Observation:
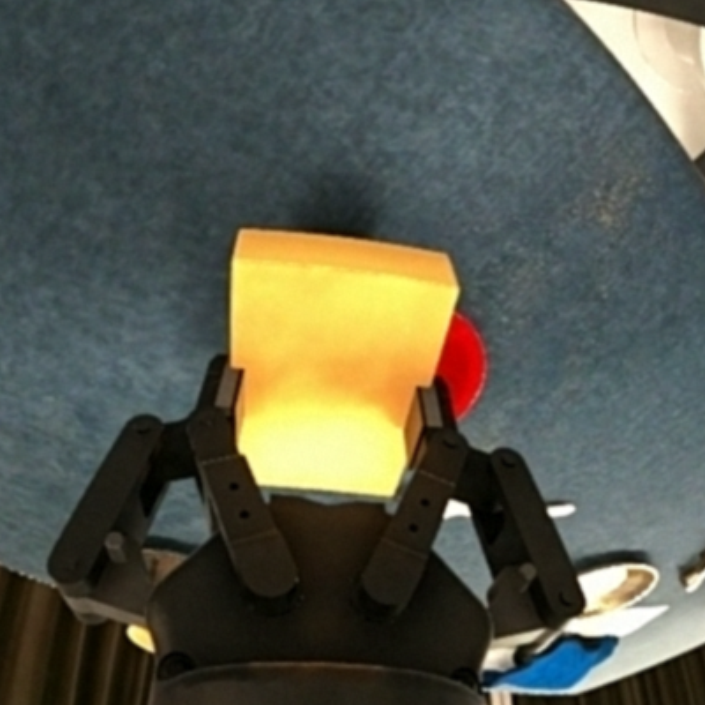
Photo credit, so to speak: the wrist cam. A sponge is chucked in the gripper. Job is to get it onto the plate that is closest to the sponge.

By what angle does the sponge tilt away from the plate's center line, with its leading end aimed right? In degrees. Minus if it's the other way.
0
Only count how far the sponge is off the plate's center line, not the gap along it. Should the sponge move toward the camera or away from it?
away
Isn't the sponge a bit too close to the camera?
Yes
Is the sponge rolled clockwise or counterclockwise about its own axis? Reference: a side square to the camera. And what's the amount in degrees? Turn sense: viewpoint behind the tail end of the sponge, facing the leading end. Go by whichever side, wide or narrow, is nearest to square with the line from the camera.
Clockwise, 5 degrees
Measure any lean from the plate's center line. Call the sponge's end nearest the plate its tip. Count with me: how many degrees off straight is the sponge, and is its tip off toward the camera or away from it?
4 degrees, away from the camera.
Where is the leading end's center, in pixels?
[329, 359]
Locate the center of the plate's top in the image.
[380, 380]
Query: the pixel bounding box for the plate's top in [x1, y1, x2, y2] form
[272, 291, 485, 448]
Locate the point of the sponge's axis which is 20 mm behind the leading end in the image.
[328, 394]
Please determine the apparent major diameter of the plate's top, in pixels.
213 px
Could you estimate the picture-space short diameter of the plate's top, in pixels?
157 px
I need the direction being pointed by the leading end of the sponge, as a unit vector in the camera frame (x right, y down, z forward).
[0.02, -0.65, 0.76]
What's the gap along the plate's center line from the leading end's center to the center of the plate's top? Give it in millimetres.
21.7 mm
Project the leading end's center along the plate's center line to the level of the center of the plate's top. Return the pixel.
[330, 325]
